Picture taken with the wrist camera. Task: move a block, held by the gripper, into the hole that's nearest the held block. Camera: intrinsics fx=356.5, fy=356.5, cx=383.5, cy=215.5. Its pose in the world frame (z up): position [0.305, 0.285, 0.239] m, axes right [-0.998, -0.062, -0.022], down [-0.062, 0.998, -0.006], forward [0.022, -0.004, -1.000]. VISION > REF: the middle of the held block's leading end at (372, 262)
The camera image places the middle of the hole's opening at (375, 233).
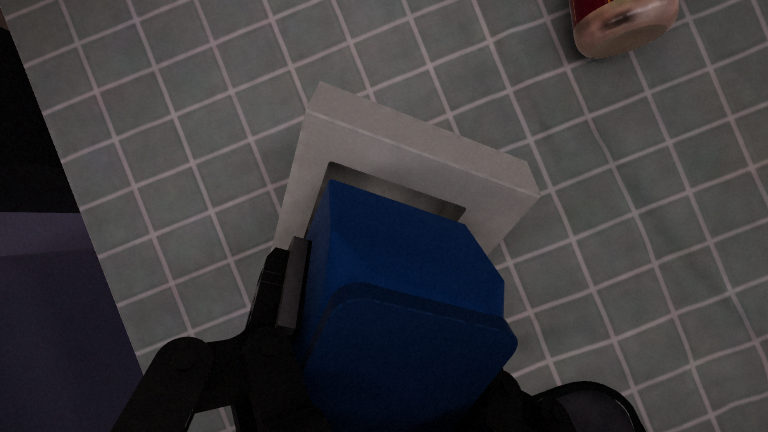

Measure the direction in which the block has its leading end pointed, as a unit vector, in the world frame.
[0.20, -0.47, -0.86]

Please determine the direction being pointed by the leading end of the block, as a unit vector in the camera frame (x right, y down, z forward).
[-0.15, -0.48, 0.86]

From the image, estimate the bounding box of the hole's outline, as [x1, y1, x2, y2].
[297, 160, 467, 286]

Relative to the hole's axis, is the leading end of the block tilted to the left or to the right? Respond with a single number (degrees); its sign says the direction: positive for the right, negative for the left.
-11

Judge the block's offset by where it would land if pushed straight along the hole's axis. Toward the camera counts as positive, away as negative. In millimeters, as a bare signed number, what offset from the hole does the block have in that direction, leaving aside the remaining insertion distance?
4.6

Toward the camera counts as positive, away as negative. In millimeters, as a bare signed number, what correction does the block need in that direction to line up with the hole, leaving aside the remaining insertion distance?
-4.6

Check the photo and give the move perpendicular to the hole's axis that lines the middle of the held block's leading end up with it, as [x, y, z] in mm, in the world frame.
[0.4, 3.4, -3.1]

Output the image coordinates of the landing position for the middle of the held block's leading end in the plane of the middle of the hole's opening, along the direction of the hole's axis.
(376, 226)

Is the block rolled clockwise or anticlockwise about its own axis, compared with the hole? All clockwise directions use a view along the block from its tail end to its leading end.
clockwise

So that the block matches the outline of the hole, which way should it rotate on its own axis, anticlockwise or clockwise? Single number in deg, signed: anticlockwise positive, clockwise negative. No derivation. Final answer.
+4

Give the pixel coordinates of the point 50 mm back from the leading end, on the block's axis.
(392, 357)

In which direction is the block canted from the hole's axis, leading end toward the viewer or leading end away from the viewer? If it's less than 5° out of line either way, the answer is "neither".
away

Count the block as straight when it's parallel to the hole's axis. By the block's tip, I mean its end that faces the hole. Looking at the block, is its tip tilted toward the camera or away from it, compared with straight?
away

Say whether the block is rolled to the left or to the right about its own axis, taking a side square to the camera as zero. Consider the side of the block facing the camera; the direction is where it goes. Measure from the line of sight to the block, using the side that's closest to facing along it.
right
